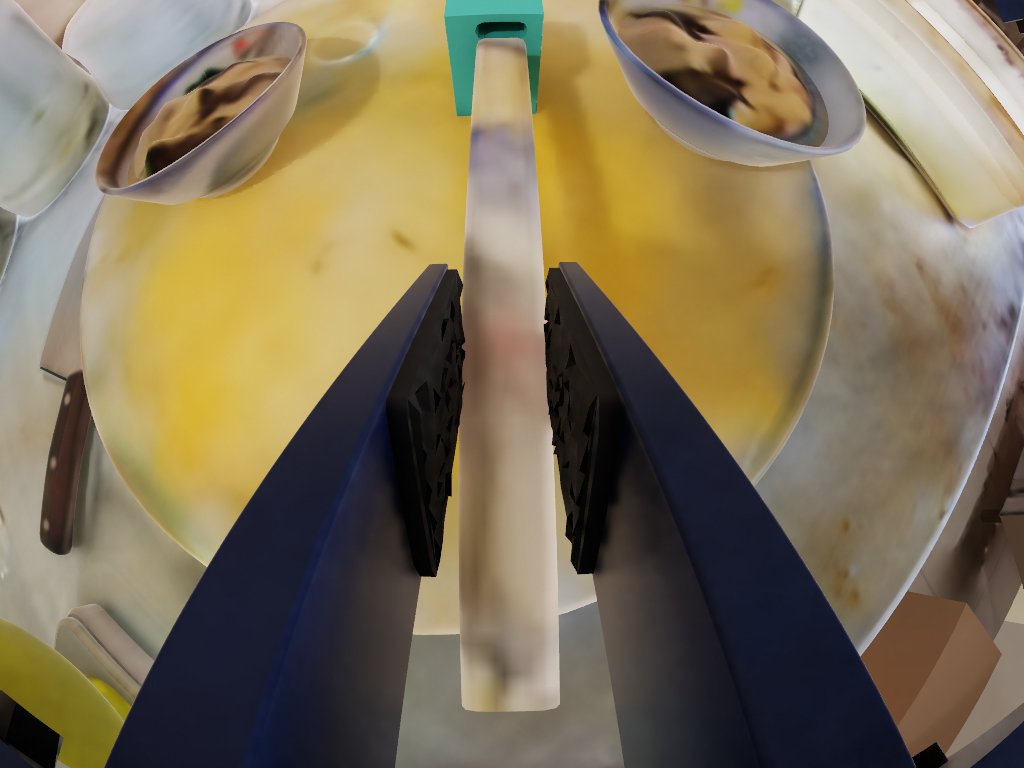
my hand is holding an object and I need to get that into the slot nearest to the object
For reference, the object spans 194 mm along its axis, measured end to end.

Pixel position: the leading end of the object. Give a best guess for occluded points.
(501, 45)
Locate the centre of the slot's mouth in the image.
(501, 30)
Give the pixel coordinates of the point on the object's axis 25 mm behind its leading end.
(501, 78)
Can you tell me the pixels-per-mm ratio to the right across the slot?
2.6
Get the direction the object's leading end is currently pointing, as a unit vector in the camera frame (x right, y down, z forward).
[-0.02, -0.94, 0.34]
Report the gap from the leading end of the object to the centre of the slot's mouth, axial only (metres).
0.0146 m
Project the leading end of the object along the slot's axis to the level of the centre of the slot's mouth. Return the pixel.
(500, 25)
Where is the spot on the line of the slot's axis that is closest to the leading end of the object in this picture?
(501, 51)
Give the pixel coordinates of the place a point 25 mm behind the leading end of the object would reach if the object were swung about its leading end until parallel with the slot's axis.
(502, 86)
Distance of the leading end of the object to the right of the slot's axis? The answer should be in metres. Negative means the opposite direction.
-0.0002
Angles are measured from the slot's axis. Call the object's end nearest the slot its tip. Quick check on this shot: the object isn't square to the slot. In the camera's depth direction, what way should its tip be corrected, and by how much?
Toward the camera, 8°
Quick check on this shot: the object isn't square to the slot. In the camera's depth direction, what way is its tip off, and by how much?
Away from the camera, 8°
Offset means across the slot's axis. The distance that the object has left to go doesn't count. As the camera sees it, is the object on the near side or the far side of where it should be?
the near side
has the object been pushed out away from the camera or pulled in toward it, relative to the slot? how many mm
pulled in toward the camera, 2.8 mm
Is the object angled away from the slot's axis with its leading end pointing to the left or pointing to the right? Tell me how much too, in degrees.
Right, 1°
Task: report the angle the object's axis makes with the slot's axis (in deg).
8°
